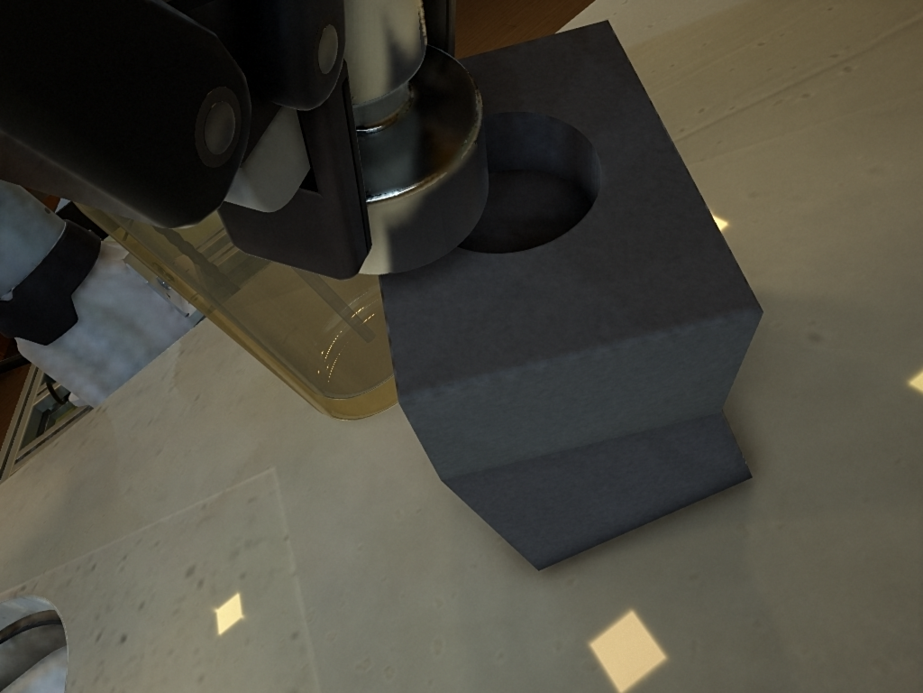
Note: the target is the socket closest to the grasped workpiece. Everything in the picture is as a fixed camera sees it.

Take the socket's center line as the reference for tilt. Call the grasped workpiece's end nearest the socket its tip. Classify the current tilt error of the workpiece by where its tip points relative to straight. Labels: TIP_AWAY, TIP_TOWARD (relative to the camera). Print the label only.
TIP_AWAY

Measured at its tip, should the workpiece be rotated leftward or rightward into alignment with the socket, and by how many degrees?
Rightward, 3°

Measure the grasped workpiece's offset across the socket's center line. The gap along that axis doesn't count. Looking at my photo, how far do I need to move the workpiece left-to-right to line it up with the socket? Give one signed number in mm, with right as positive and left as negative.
+21.7 mm

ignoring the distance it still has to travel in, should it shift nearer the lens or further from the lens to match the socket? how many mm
further from the lens, 5.1 mm

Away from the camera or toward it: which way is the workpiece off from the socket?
toward
